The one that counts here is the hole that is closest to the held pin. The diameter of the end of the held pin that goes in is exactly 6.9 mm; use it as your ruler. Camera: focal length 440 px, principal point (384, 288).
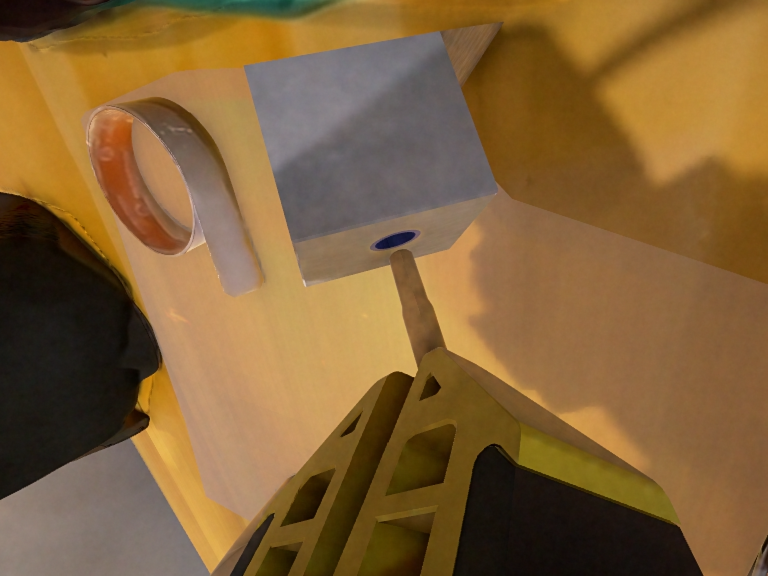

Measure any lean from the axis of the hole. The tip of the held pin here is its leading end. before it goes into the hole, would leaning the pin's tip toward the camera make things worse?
no
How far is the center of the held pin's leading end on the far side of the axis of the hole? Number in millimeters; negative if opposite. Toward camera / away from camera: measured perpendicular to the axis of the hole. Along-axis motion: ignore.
0.0
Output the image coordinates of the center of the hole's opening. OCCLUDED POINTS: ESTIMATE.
(395, 240)
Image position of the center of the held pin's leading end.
(399, 254)
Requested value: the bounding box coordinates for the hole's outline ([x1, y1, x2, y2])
[374, 231, 415, 249]
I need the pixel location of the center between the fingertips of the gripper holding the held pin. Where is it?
(428, 366)
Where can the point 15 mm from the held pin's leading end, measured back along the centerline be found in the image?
(418, 313)
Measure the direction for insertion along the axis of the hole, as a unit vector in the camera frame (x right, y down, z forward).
[-0.29, -0.94, 0.18]
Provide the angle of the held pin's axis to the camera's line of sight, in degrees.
63
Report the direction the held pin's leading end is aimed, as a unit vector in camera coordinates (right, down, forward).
[-0.25, -0.88, 0.39]
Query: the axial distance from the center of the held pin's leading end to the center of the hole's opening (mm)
3.4
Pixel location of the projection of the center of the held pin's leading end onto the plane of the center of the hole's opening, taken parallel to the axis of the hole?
(395, 240)
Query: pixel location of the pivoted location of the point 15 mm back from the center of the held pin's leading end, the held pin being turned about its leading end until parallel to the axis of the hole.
(419, 316)
